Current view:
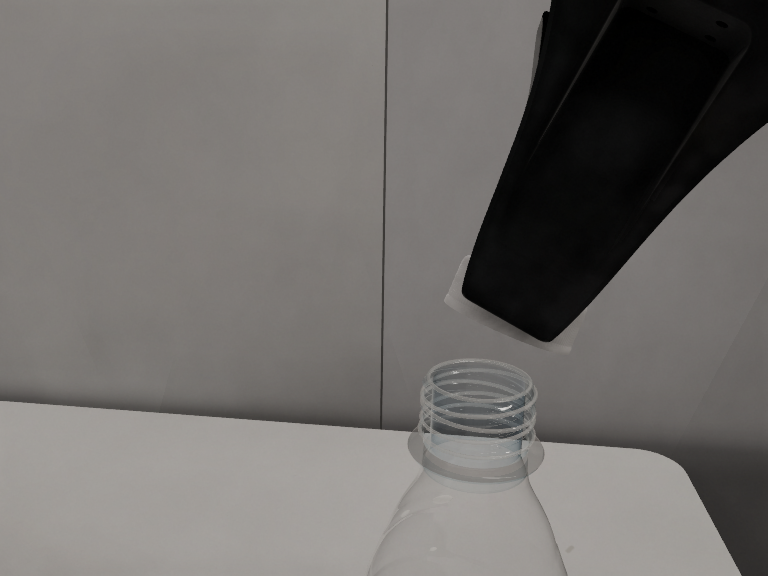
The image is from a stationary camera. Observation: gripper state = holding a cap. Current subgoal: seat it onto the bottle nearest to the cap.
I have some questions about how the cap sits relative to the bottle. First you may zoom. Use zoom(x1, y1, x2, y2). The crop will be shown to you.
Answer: zoom(380, 200, 620, 440)
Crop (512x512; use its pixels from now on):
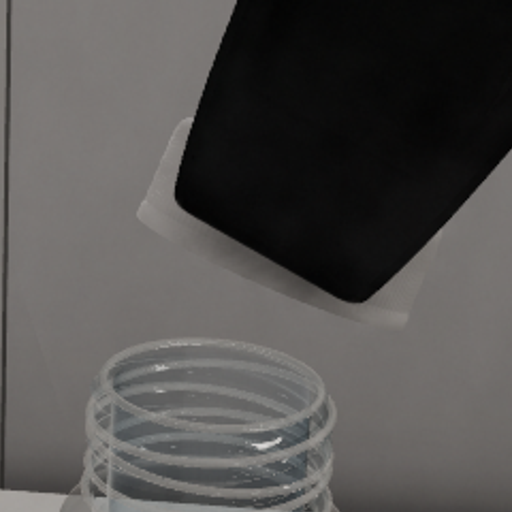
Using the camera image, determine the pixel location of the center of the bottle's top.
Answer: x=211, y=379
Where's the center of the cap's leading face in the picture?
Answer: x=268, y=269
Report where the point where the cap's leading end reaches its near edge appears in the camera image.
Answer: x=279, y=293
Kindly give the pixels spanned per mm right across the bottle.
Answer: 9.2
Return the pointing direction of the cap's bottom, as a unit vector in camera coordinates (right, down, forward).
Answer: [-0.38, 0.92, 0.12]
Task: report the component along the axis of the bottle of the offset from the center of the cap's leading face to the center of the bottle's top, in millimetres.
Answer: 11.1
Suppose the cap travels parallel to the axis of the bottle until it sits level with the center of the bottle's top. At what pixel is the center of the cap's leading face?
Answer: x=261, y=362
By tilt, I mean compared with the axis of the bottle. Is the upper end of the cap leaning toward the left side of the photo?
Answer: No
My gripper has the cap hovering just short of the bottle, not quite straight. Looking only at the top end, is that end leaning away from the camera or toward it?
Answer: Away from the camera.
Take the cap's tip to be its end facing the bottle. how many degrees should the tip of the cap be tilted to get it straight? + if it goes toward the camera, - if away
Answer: -12°
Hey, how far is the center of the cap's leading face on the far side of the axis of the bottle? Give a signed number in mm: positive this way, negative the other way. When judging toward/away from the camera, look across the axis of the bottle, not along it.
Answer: 5.8
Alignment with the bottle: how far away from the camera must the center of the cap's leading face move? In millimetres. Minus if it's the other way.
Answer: -5.8
